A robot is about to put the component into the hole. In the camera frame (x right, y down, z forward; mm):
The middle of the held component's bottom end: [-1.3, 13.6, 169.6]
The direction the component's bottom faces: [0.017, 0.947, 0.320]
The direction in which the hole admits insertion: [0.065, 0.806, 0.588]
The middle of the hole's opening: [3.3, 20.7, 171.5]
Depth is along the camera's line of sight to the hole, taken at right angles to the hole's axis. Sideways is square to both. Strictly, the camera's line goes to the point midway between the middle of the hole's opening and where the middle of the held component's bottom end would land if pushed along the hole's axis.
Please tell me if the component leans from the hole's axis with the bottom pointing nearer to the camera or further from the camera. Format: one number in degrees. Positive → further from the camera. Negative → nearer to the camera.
-17

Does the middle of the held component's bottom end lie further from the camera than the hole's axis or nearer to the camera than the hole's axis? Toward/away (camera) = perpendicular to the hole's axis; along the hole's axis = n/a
Further

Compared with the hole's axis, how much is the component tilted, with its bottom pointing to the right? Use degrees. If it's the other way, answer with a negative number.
-3

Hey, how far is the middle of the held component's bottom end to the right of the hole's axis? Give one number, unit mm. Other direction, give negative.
-4
